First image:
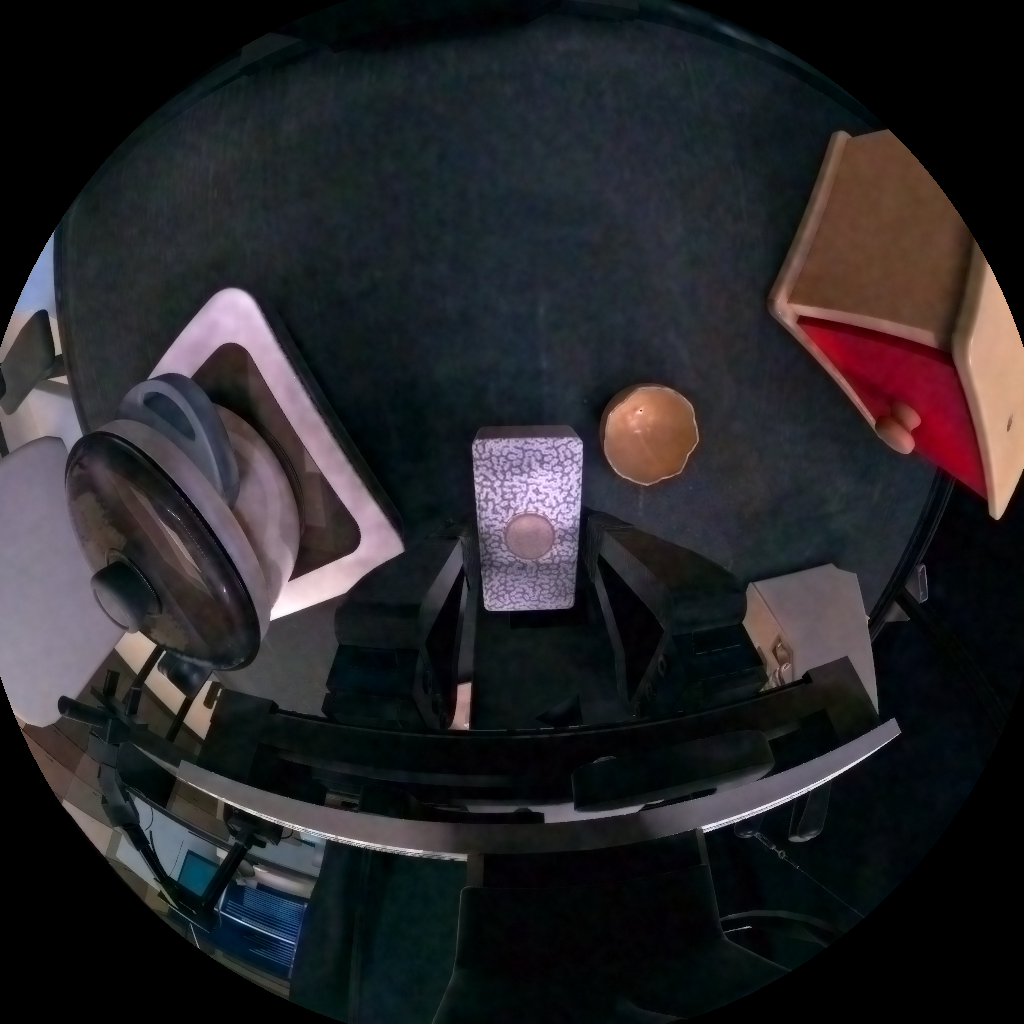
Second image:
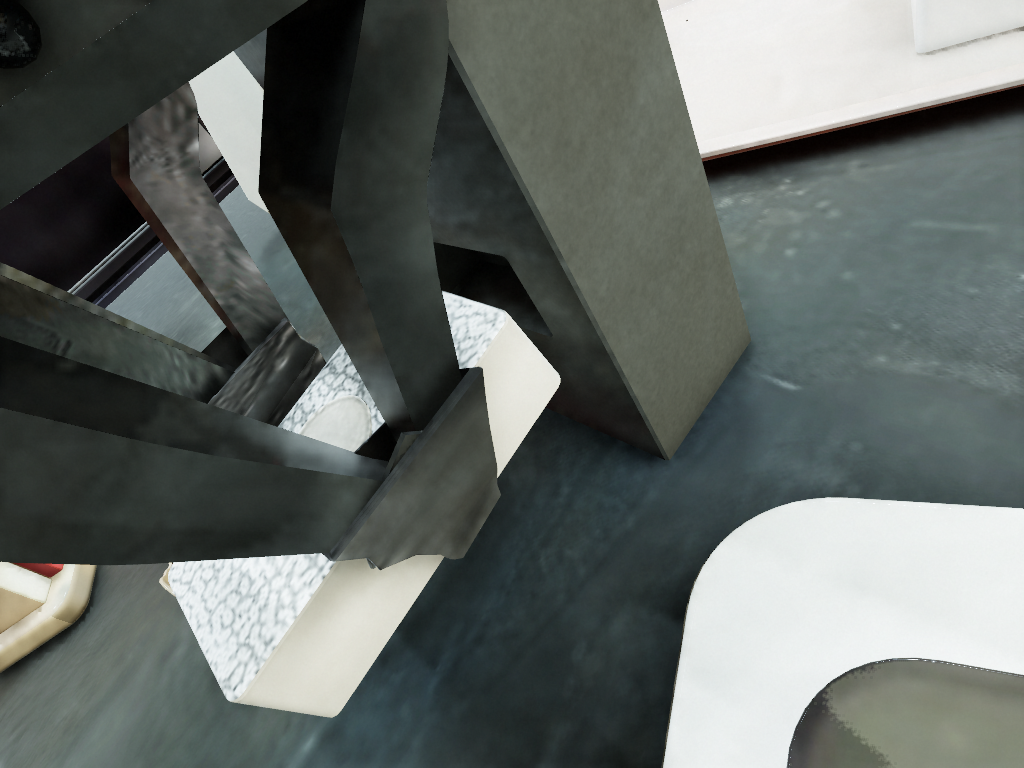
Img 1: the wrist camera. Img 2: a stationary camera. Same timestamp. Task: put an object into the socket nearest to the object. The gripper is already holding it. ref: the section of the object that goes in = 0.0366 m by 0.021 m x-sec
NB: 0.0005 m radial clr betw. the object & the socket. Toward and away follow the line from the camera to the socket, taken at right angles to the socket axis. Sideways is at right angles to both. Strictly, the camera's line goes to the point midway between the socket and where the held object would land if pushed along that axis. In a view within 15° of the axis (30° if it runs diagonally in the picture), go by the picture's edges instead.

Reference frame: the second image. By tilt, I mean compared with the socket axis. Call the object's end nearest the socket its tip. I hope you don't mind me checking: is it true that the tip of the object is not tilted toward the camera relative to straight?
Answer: No
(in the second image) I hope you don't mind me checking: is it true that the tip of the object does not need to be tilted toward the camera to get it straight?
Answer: Yes
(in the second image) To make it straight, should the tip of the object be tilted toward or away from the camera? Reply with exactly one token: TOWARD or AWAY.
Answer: AWAY
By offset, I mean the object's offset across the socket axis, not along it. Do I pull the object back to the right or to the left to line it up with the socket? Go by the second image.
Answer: left
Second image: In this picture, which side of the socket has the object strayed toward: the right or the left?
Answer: It has strayed toward the right.
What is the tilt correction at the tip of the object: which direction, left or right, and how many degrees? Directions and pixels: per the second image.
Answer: Right, 4°
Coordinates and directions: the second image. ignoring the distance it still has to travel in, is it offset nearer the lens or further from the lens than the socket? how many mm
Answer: nearer the lens, 8 mm
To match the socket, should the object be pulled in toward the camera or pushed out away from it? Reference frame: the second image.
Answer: Pushed out
